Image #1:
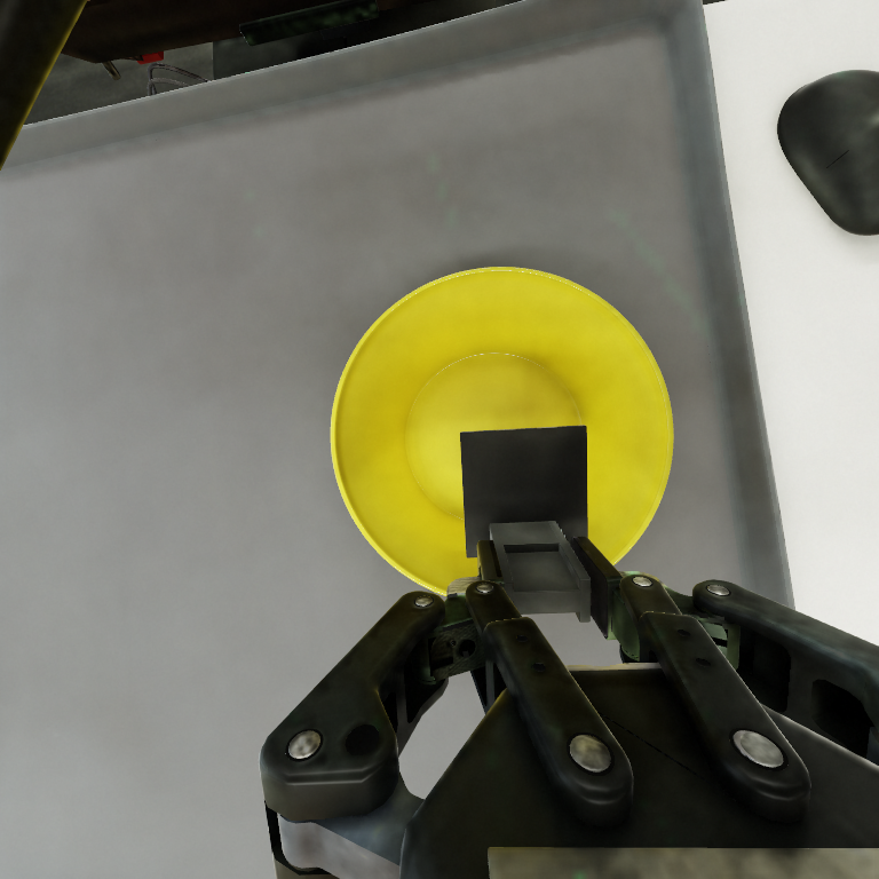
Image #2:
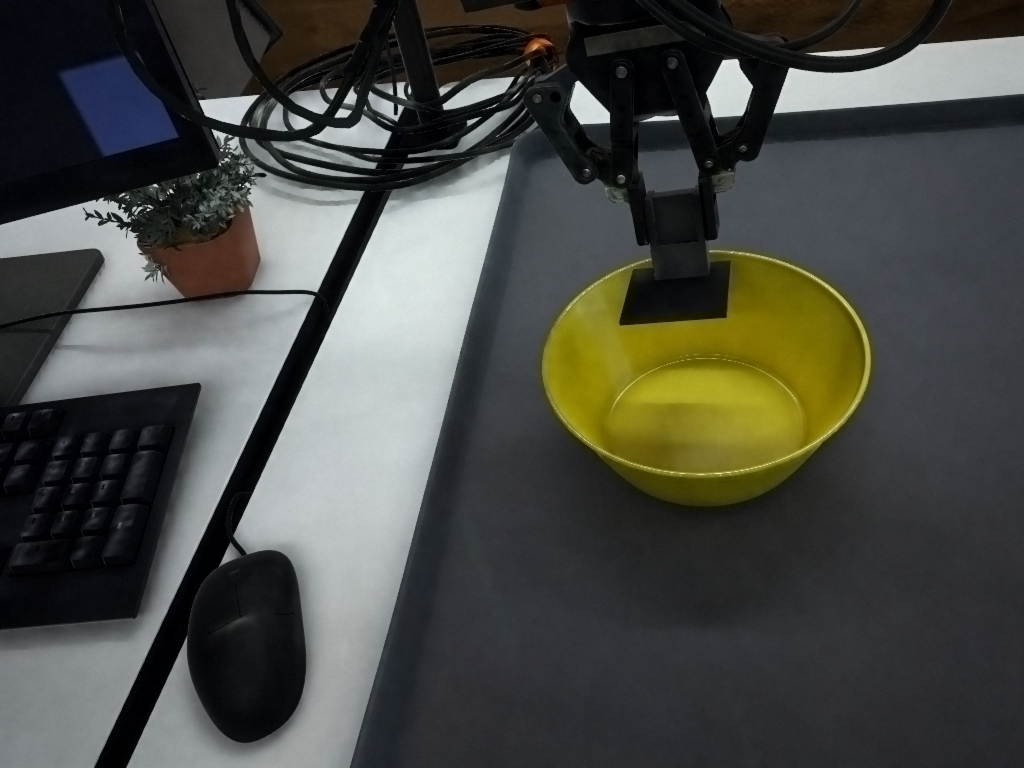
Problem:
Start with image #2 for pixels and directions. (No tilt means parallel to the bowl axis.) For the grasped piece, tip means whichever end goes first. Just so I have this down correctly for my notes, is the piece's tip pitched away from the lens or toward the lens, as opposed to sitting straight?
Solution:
Toward
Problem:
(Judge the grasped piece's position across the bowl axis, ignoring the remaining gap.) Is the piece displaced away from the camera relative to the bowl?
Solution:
Yes
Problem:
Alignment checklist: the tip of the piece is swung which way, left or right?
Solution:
right
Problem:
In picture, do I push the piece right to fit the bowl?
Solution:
Yes
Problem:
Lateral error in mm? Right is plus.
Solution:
-10.8 mm
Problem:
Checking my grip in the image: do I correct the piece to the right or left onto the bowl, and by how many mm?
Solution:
Right, 10.8 mm
